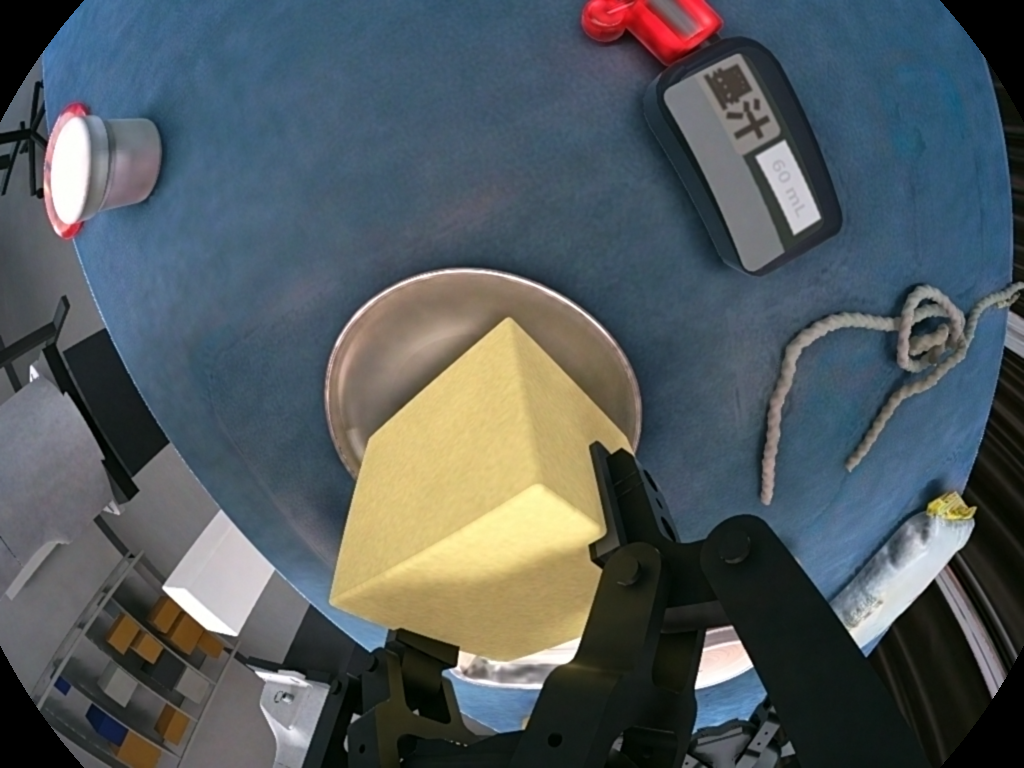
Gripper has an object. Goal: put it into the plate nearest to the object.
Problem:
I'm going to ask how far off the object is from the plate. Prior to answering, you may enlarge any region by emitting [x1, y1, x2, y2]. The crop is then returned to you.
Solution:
[250, 140, 840, 730]
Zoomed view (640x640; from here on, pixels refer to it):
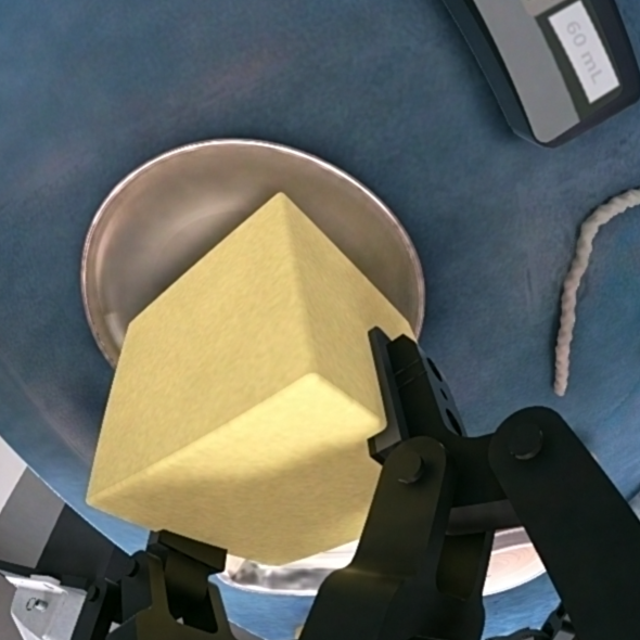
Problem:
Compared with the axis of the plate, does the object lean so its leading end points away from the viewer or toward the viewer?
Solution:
toward
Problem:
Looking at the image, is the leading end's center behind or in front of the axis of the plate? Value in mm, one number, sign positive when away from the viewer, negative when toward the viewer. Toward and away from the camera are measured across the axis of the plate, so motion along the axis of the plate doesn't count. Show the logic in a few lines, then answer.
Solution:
Leading end at [271, 324], plate at [242, 324]
Gap along the axis ≈ 11.1 mm
Pushed straight in, it lands at [275, 306]
Its miss has a component of 25.0 px toward the viewer
Scale that way ≈ 2.22 px/mm
Offset = 25.0 / 2.22 = 11.3 mm
Final answer: -11.3
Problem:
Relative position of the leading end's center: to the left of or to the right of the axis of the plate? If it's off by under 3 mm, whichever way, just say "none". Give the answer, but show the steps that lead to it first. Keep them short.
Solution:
Leading end at [271, 324], plate at [242, 324]
Gap along the axis ≈ 11.1 mm
Pushed straight in, it lands at [275, 306]
Its miss has a component of 28.0 px to the right
Scale that way ≈ 2.72 px/mm
Offset = 28.0 / 2.72 = 10.3 mm
Final answer: right
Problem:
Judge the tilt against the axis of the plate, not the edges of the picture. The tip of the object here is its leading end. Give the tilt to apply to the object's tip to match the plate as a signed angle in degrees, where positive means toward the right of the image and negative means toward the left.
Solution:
+11°
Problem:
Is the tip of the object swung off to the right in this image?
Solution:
No.
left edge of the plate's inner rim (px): [81, 280]
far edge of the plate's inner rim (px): [218, 433]
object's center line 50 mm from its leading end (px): [283, 451]
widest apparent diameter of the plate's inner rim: 337 px
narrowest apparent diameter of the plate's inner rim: 285 px
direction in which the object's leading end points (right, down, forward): [-0.08, -0.55, 0.83]
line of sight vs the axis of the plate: 37 degrees
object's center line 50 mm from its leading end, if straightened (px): [250, 438]
